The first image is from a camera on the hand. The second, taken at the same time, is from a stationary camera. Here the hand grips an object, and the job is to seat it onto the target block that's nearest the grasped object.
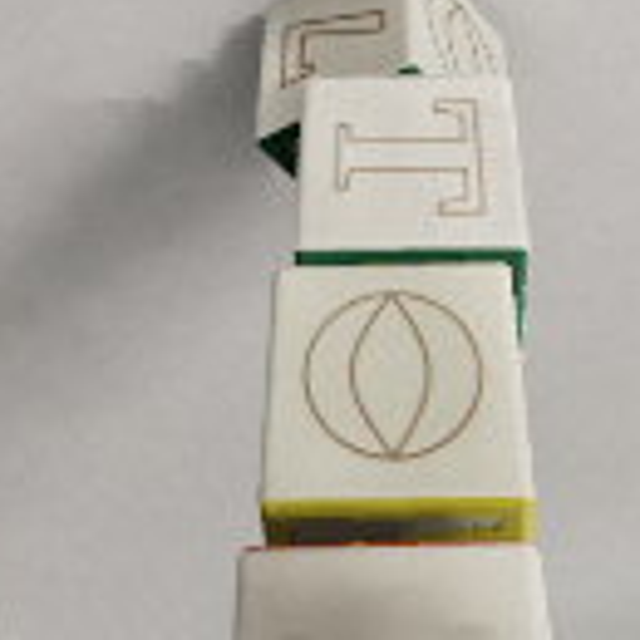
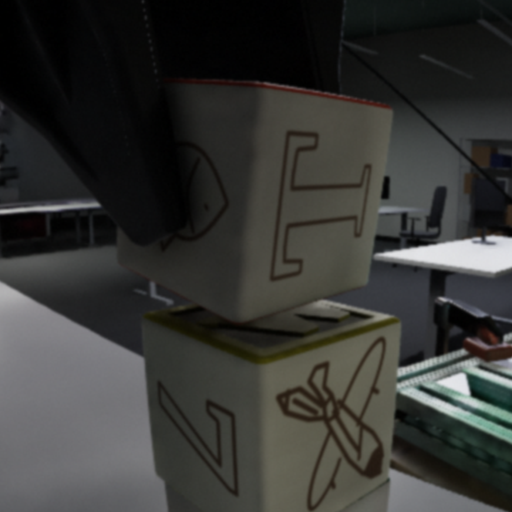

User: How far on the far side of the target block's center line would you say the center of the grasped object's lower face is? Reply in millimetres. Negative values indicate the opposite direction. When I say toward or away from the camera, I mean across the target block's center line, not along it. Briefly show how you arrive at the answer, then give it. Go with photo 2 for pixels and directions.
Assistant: Photo 2: leading end at (241,276), target block at (269,314)
Photo 1: leading end at (401,588), target block at (398,574)
Let g be the gap along the axis, d the offset away from photo 2's camera, and s the offset to the right in photo 2
s ≈ -4.5 mm
In photo 2 it looks 6.3 mm out along the axis: 0.97 g + 0.26 d + 0.01 s = 6.3
In photo 1 it looks 0.3 mm across the axis (right is positive): 0.64 d + 0.77 s = 0.3
Solving: g = 5.0 mm, d = 5.9 mm
Final answer: +5.9
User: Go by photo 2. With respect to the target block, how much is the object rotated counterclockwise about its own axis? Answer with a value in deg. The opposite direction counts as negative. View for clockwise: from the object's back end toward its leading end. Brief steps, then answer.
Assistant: Across its leading end, its midline runs from (184,252) to (313,306)
Matched to the target block, that would run from (190,251) to (307,307)
So it's rolled about 5° counterclockwise
Final answer: +5
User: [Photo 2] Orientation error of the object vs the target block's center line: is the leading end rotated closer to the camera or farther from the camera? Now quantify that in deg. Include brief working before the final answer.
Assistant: If it were straight, the object would be seen about 79° from end-on
It's seen about 72° from end-on
Its back end leans 79 - 72 = 7° closer to the camera, so its leading end points farther from the camera
Final answer: farther, 7°
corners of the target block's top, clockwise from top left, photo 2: (137,312), (275,286), (405,316), (260,361)
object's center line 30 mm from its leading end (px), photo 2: (261,89)
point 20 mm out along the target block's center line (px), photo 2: (270,184)
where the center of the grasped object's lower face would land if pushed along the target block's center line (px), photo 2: (241,305)
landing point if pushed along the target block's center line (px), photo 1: (400,540)
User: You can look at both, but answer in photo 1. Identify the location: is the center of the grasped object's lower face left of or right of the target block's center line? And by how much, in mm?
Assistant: right, 0.3 mm
